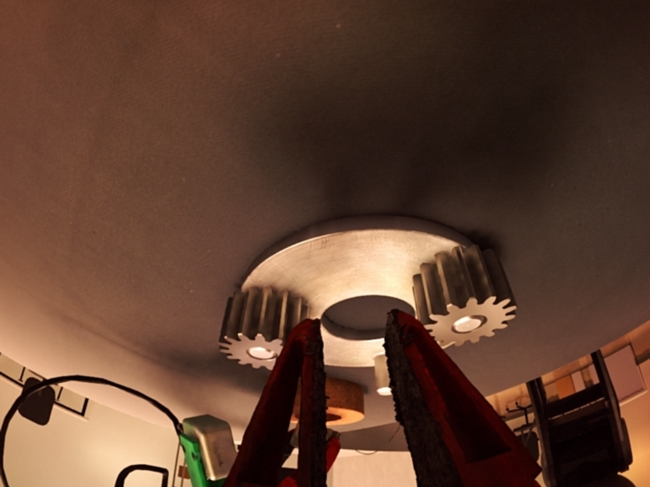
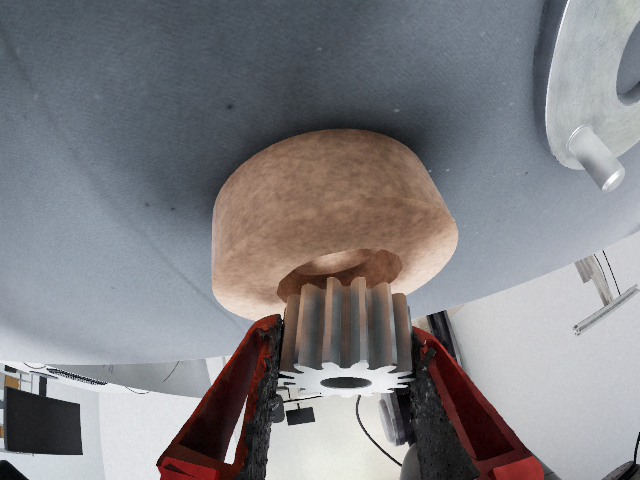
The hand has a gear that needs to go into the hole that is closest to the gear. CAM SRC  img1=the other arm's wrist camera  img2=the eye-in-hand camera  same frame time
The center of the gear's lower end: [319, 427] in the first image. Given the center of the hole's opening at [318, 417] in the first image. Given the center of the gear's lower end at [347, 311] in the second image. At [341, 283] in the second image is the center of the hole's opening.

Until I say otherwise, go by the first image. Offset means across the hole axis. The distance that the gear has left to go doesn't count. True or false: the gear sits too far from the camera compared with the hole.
True

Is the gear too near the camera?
No

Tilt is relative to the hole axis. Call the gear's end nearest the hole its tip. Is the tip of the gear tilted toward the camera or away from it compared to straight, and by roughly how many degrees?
Toward the camera, 3°

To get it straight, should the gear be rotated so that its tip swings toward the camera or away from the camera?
Away from the camera

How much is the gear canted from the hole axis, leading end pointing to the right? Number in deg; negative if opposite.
17
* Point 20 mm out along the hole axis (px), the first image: [317, 437]
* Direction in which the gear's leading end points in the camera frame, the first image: [0.31, -0.73, 0.61]
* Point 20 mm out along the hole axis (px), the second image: [354, 338]
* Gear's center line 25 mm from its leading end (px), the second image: [346, 382]
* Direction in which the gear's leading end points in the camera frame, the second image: [0.06, -0.73, 0.68]
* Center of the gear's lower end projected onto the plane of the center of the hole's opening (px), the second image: [340, 286]
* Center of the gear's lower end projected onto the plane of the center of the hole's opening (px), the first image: [319, 417]

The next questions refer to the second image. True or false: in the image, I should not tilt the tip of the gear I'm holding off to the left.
False

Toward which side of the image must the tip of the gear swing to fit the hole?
Left
